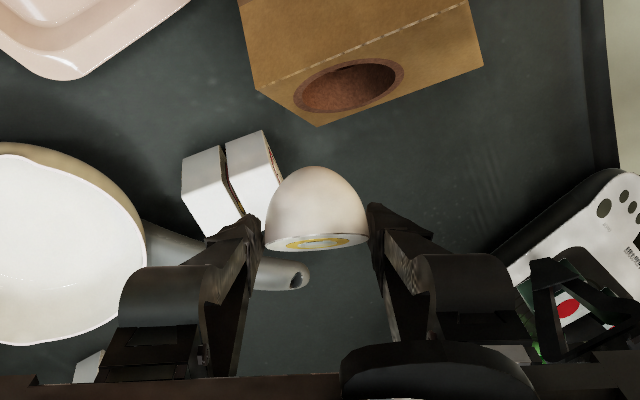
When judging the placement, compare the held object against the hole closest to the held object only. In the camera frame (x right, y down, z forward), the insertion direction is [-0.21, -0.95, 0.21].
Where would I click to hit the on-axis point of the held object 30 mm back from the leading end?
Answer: (317, 244)
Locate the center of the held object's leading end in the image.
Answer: (311, 167)
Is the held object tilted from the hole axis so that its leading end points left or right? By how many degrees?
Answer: Right, 7°
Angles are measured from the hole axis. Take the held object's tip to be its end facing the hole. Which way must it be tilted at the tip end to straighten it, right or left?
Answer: left
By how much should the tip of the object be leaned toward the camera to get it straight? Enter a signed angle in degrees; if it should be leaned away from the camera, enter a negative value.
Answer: 2°
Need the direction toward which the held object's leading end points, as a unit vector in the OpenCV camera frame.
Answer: [-0.08, -0.97, 0.23]
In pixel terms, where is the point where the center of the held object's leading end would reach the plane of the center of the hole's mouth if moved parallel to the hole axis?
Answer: (296, 99)
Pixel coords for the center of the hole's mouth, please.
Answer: (348, 88)
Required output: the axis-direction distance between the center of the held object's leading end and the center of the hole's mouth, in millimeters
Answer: 29 mm
